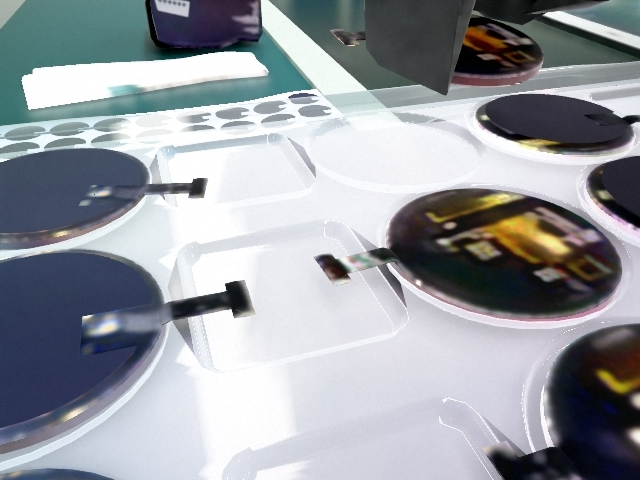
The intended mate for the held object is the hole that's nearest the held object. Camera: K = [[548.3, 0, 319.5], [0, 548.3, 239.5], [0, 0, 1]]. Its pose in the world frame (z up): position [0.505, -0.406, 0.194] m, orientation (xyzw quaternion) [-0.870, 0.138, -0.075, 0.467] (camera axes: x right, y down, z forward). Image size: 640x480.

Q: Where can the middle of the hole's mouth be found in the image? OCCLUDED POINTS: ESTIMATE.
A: (394, 143)

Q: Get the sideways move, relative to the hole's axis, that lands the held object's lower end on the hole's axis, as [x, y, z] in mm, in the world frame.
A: [-15.0, -1.3, 0.0]

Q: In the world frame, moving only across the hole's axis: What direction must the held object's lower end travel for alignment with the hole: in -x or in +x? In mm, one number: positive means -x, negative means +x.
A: 15

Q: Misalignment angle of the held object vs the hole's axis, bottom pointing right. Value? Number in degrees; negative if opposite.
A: -6

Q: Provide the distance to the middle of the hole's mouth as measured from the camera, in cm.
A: 15.6 cm

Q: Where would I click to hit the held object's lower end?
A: (451, 49)

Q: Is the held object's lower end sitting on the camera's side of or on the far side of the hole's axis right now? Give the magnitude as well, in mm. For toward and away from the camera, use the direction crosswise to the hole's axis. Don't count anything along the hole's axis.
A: far side, 8 mm

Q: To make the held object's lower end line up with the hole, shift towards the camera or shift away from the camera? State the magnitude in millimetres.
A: towards, 8 mm

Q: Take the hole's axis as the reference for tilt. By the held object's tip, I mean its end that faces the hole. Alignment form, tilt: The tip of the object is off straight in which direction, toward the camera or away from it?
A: The tip is off straight by 6° away from the camera.

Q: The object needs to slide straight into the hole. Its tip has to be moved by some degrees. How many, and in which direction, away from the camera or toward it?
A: 6 degrees, toward the camera.

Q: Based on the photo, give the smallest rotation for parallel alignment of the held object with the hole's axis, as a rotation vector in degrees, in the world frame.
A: [-8, -2, 0]

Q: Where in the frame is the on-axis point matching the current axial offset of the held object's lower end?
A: (401, 55)

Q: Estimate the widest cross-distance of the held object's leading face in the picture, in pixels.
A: 178 px

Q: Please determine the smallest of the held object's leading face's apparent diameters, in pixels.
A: 64 px

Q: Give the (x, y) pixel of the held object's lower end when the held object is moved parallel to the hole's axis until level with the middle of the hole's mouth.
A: (440, 135)

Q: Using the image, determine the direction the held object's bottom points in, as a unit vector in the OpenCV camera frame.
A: [-0.09, 0.76, 0.65]

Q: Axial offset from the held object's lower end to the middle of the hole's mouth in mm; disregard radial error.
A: 24 mm
